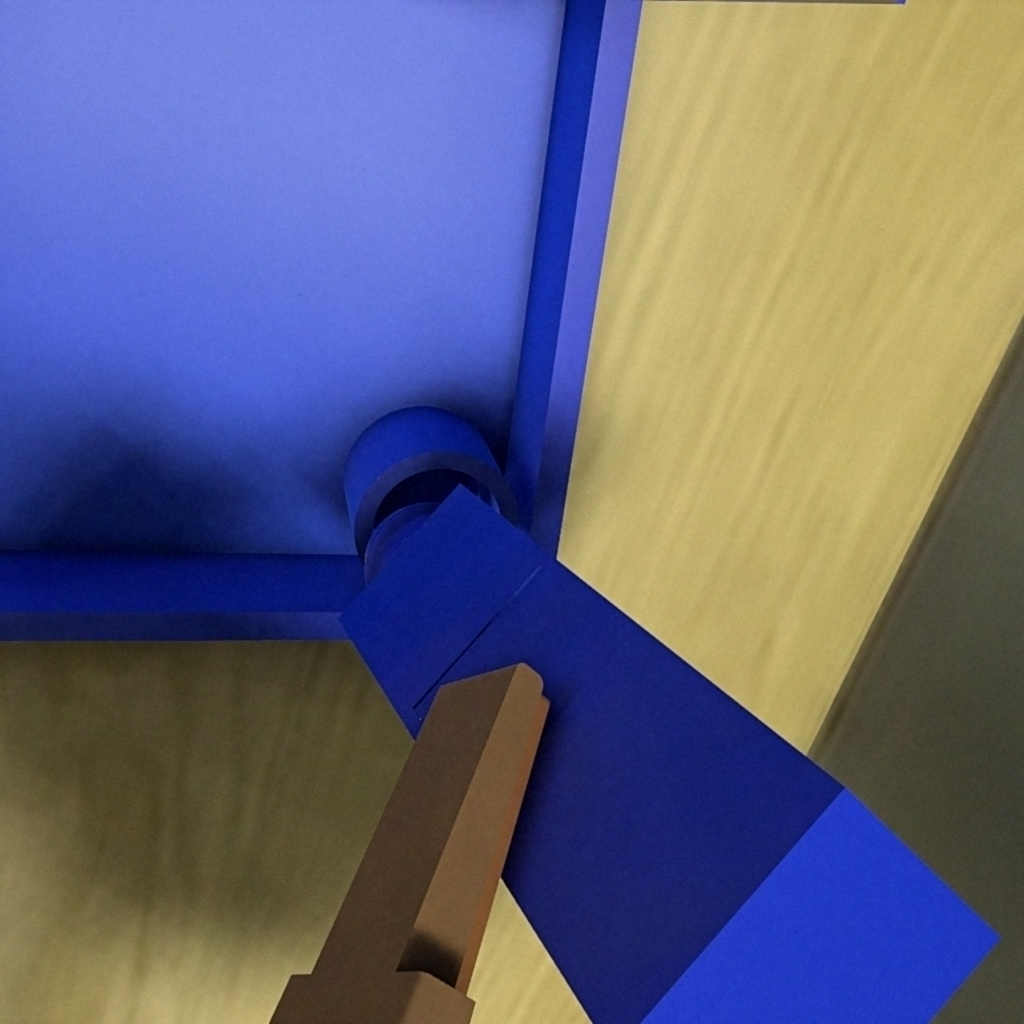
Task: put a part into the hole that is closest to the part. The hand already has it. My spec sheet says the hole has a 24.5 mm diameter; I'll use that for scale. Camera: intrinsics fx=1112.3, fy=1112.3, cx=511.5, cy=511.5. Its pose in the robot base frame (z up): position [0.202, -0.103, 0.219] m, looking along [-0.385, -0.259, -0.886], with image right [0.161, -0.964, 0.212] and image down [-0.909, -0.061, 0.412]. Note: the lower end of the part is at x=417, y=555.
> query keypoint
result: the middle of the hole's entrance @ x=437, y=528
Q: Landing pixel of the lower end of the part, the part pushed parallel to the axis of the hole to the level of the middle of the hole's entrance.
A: x=414, y=545

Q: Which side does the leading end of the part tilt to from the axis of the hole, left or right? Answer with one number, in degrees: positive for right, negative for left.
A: -11

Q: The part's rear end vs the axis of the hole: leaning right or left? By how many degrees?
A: Right, 11 degrees

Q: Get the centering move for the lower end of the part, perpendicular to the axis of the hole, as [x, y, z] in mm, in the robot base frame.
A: [3.9, -4.0, 0.0]

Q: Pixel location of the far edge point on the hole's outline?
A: x=454, y=582

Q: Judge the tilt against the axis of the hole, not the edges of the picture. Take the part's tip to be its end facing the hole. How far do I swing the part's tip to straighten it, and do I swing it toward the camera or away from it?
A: 4°, toward the camera

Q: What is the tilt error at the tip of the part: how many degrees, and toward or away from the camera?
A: 4° away from the camera

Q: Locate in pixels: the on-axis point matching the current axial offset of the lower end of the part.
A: x=440, y=537

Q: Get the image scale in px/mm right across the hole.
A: 5.3

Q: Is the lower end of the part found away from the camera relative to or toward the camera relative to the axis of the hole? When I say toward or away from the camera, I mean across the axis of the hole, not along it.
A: Away

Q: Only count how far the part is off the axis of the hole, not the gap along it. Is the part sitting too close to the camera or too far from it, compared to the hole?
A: Too far

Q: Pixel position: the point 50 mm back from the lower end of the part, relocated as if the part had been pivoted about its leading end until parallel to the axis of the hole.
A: x=463, y=706

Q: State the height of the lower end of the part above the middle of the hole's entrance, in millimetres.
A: 4 mm

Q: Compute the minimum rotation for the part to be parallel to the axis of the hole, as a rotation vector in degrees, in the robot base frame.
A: [-8, -8, 0]

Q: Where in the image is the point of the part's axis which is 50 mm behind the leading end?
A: x=516, y=662

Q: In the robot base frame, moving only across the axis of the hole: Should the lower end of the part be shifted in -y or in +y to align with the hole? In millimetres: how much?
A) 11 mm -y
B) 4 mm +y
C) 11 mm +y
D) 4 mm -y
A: D
